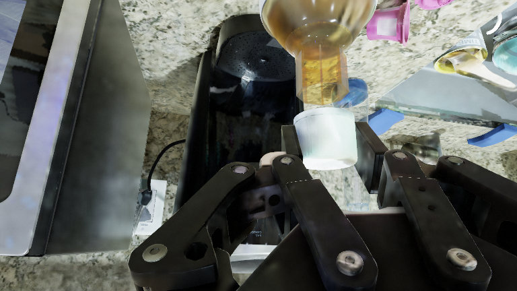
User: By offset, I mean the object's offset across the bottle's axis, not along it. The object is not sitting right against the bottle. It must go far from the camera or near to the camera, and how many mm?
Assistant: Near to the camera, by 8.1 mm.
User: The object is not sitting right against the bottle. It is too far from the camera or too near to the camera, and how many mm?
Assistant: Too far from the camera, by 8.1 mm.
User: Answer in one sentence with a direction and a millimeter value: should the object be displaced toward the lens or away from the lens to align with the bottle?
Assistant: It should be displaced 8.1 mm toward the lens.
